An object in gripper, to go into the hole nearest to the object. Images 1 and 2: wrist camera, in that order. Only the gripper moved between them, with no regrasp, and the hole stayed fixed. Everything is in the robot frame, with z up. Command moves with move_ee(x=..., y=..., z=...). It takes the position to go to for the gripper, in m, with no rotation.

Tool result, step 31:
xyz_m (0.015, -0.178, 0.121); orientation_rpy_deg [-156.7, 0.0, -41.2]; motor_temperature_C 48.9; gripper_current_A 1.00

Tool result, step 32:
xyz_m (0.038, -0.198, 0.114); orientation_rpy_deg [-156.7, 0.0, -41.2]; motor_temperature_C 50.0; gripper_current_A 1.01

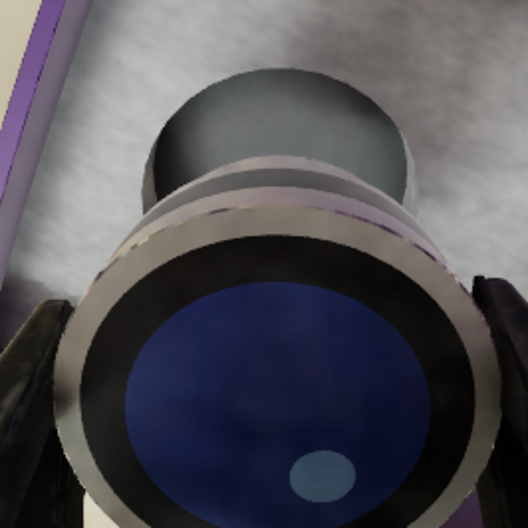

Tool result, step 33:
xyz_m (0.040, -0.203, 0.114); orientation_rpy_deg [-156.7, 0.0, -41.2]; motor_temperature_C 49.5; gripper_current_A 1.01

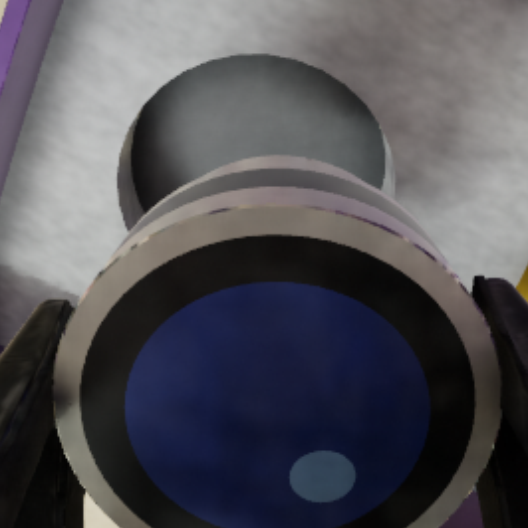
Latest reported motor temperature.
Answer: 49.5 C

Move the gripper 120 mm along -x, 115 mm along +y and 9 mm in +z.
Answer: move_ee(x=-0.080, y=-0.088, z=0.123)

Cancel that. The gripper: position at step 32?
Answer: (0.038, -0.198, 0.114)

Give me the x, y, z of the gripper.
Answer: (0.040, -0.203, 0.114)
